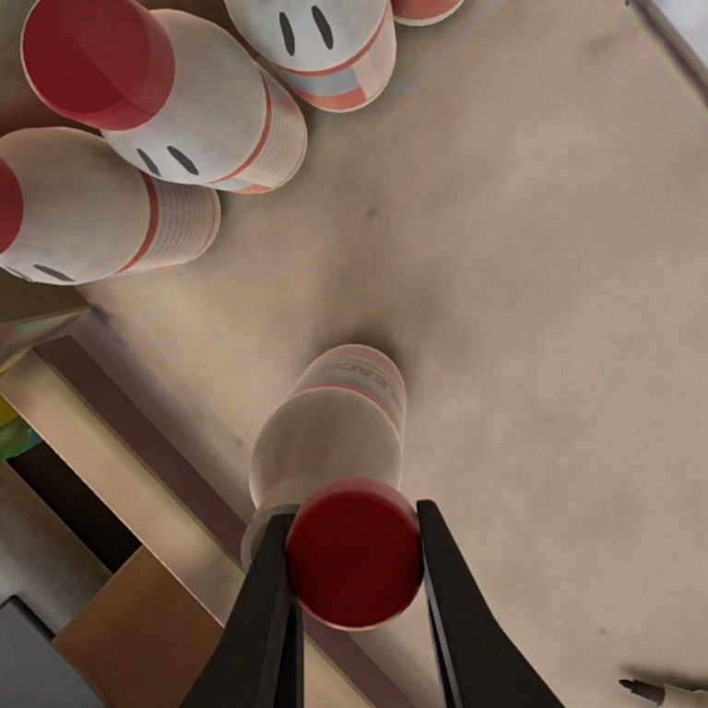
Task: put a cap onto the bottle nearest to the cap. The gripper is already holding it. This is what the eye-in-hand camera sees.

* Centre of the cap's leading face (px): (356, 541)
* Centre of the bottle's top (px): (293, 554)
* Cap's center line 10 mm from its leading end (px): (355, 555)
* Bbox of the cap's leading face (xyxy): [290, 475, 423, 607]
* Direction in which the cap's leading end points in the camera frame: [0.04, 0.00, 1.00]
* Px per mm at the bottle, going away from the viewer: 4.7
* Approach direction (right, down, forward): [0.08, -0.17, 0.98]
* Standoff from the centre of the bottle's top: 4.5 mm
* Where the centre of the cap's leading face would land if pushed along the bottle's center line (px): (358, 532)
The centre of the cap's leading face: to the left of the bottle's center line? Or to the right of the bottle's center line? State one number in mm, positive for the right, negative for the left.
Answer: 11.1
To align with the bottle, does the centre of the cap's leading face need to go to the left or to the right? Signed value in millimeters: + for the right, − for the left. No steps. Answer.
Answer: -11.1
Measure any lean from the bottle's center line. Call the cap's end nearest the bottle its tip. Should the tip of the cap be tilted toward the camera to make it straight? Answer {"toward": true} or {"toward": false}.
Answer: {"toward": true}
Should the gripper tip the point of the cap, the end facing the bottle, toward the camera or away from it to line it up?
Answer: Toward the camera
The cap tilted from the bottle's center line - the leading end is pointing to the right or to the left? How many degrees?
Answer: 0°
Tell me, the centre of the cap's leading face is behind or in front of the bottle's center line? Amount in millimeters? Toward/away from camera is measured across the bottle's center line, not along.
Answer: In front, 8.5 mm
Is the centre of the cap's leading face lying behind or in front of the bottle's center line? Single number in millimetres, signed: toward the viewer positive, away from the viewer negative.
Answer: 8.5
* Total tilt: 10°
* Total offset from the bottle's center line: 14.0 mm
